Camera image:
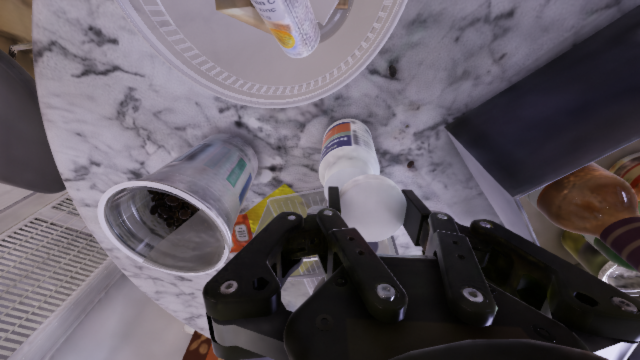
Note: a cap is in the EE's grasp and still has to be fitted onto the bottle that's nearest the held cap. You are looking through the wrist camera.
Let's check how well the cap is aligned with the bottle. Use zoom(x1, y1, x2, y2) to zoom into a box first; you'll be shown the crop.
zoom(310, 150, 470, 310)
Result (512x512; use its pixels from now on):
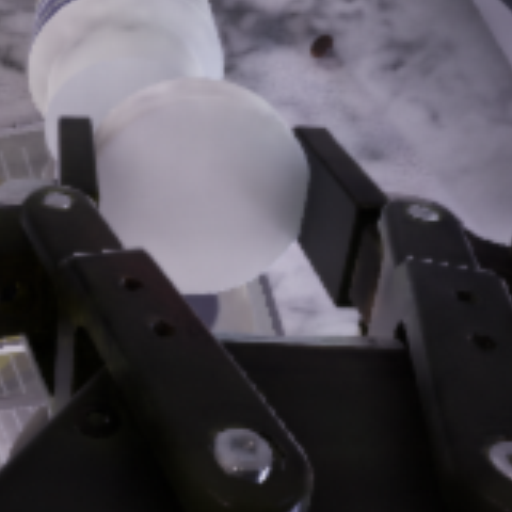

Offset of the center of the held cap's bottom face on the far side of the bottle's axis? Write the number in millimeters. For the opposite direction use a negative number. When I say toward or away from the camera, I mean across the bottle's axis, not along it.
-1

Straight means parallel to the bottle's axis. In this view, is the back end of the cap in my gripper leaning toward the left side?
No

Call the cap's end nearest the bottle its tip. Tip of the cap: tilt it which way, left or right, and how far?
3.8° to the right

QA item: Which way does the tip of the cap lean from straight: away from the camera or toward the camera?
The tip leans 11.2° away from the camera.

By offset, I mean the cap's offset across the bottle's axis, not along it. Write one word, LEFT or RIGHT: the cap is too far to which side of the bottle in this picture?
RIGHT

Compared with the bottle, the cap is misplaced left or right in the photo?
Right

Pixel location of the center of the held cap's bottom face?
[188, 177]

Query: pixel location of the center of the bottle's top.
[127, 130]

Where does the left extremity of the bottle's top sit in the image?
[44, 138]

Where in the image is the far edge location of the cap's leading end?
[197, 267]

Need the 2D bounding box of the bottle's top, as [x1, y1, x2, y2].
[43, 58, 213, 194]

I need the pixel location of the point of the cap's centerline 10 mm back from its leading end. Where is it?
[195, 200]

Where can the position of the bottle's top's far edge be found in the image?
[135, 194]

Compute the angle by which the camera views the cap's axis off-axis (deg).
29.3

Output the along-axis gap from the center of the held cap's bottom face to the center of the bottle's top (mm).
21

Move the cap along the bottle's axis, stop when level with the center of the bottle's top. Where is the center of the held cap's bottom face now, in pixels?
[180, 122]

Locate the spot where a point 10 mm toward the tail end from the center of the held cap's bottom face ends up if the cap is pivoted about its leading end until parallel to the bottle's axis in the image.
[193, 208]

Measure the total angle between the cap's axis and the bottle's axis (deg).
11.8
